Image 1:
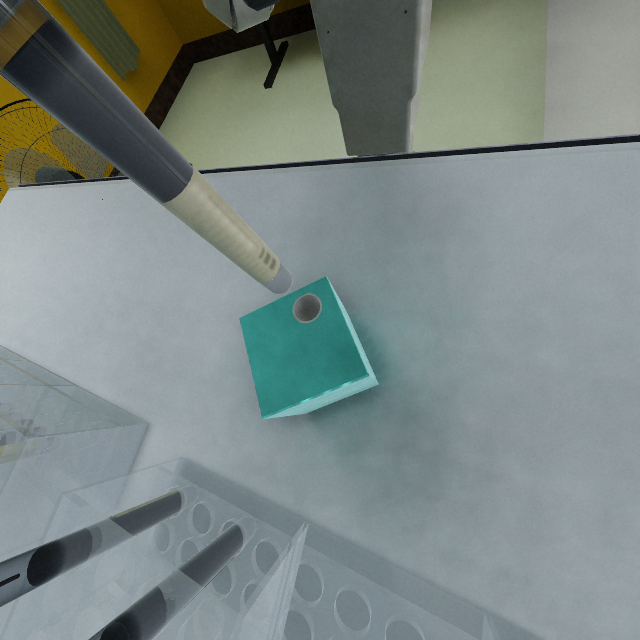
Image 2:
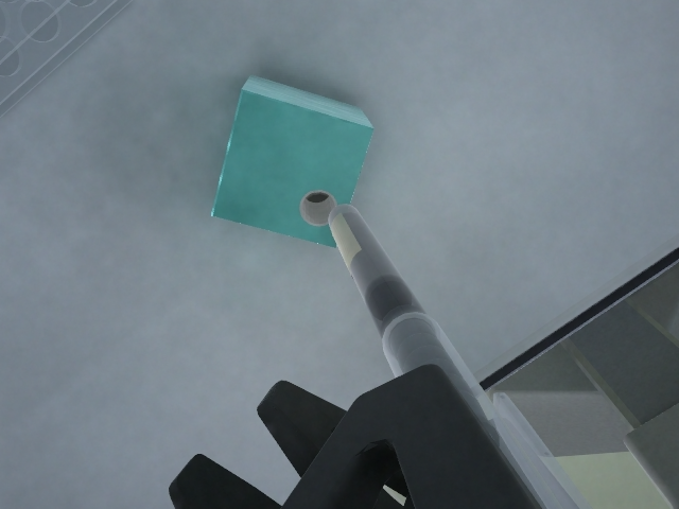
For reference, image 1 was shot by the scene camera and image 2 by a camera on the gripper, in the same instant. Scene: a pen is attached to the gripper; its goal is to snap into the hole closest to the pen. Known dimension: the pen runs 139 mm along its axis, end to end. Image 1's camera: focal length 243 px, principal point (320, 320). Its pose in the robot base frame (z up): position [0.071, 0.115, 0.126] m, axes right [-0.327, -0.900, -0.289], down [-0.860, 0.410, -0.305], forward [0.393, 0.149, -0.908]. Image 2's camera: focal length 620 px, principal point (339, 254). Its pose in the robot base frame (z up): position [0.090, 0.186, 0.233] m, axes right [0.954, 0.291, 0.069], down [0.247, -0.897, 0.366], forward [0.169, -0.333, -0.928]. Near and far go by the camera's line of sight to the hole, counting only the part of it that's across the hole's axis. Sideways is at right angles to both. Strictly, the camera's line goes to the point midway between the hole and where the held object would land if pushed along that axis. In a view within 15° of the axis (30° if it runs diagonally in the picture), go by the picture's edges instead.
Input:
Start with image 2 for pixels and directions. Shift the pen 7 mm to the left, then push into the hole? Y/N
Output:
No. Swing the pen's back end 5 deg to the left, pivoting on its leading end. Then make that move, and guide it straight in.
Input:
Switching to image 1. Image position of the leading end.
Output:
(283, 284)
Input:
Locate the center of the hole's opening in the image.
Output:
(306, 307)
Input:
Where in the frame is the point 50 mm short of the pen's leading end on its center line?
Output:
(140, 151)
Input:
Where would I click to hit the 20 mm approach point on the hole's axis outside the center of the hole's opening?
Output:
(284, 285)
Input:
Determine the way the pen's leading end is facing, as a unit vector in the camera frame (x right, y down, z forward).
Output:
[0.36, 0.33, 0.87]
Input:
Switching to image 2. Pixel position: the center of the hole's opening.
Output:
(318, 208)
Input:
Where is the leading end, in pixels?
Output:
(342, 217)
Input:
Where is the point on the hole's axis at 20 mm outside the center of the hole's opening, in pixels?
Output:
(321, 228)
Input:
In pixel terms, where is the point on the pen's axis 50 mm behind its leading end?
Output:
(376, 276)
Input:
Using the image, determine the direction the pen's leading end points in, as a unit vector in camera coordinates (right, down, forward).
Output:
[-0.15, -0.33, 0.93]
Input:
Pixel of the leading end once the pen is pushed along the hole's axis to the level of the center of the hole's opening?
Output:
(340, 205)
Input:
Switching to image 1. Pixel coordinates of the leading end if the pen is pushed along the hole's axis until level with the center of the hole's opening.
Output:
(296, 297)
